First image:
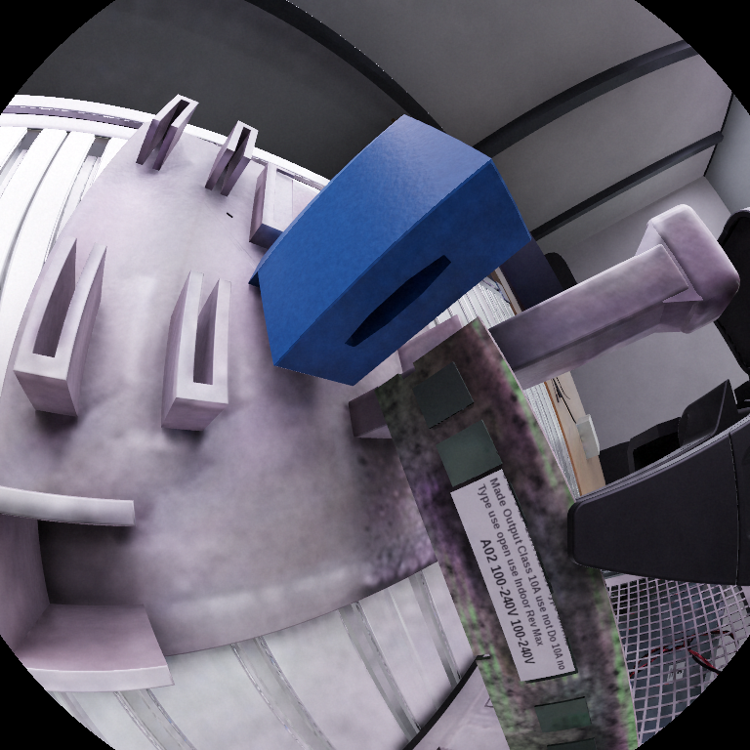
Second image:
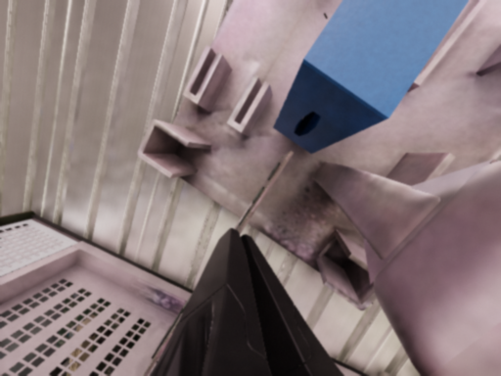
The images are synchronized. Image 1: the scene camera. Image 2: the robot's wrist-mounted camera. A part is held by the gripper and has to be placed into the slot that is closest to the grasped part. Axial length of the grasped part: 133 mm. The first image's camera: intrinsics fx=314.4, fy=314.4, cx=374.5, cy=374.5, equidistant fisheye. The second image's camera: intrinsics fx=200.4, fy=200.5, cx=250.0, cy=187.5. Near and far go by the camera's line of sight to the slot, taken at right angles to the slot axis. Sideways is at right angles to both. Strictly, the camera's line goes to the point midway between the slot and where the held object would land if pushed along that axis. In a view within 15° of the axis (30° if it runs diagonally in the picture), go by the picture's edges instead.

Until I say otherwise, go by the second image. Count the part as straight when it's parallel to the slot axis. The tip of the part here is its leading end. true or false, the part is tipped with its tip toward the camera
true
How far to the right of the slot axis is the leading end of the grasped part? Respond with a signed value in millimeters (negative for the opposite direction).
0.3
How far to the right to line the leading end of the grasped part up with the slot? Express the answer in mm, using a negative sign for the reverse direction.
-0.3
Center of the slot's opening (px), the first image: [396, 304]
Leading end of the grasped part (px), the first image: [424, 355]
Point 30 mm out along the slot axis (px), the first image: [448, 400]
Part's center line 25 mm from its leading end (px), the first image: [469, 454]
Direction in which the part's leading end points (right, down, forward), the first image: [-0.31, -0.83, 0.46]
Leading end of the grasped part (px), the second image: [286, 155]
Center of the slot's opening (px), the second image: [305, 126]
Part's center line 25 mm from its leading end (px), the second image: [260, 195]
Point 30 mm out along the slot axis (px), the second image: [272, 174]
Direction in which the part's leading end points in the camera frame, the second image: [0.54, -0.84, -0.07]
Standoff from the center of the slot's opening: 17.5 mm
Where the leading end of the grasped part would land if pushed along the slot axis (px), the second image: [305, 126]
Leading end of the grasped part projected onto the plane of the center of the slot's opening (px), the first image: [396, 304]
